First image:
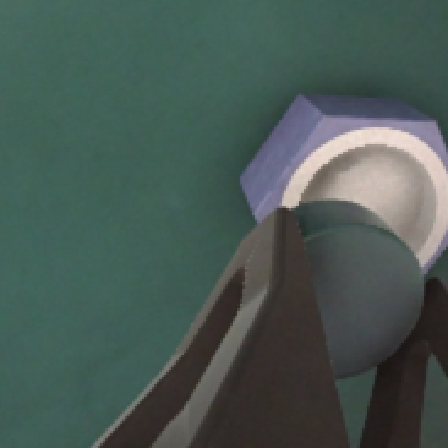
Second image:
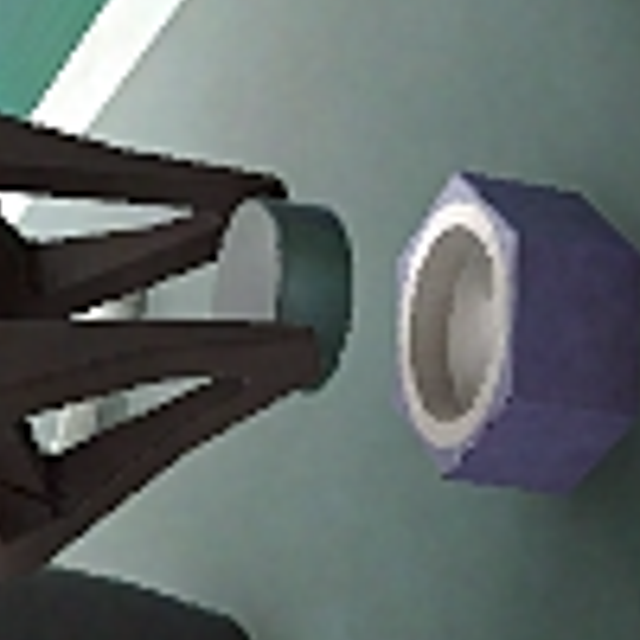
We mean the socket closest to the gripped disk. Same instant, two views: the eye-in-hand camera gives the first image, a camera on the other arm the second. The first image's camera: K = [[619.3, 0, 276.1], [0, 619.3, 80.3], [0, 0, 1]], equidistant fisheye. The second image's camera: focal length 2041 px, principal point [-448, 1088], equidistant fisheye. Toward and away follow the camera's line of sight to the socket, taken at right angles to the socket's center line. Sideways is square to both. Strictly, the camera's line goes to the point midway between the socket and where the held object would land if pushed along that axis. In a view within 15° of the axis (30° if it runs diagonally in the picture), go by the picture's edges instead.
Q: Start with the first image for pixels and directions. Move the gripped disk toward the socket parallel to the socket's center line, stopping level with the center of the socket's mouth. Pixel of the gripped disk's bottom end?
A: [300, 238]
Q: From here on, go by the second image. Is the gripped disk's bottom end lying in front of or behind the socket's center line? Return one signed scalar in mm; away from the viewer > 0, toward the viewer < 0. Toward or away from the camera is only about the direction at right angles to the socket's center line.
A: +19
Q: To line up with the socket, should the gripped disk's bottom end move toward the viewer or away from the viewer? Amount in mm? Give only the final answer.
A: 19 mm toward
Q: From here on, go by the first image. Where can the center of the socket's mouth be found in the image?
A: [368, 216]
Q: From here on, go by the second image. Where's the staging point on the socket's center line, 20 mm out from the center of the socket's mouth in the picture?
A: [358, 310]
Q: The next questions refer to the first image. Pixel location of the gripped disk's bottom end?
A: [321, 277]
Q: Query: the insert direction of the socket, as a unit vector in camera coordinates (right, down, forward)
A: [-0.19, -0.18, 0.97]
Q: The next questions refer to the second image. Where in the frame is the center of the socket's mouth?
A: [451, 323]
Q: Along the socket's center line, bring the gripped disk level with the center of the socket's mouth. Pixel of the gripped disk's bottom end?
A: [411, 313]
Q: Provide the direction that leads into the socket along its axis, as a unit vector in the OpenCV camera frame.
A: [1.00, 0.02, 0.03]
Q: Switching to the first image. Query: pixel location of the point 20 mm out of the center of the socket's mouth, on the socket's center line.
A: [396, 248]
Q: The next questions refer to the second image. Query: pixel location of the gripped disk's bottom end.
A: [315, 300]
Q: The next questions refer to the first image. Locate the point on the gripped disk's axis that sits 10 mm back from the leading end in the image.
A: [333, 298]
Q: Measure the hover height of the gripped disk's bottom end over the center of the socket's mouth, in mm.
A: 21
